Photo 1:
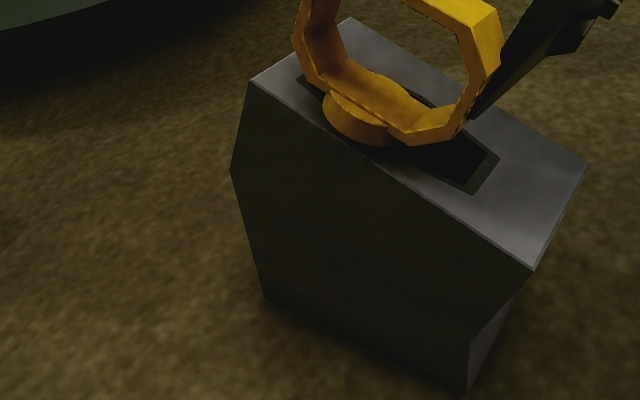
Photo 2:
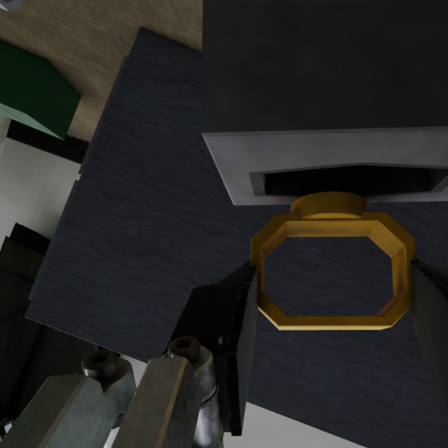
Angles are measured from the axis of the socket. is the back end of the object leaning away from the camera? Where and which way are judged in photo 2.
no

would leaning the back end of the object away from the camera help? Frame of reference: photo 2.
yes

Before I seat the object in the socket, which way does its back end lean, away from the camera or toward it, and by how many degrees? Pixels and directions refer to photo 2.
Toward the camera, by 4.2 degrees.

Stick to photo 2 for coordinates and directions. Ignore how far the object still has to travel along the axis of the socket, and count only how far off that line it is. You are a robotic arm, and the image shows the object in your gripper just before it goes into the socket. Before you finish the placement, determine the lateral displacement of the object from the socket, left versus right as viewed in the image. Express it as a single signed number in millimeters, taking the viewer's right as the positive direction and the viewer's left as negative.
-7.2 mm

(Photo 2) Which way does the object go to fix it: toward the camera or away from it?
Toward the camera, 10.6 mm.

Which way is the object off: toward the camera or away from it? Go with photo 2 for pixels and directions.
Away from the camera, 10.6 mm.
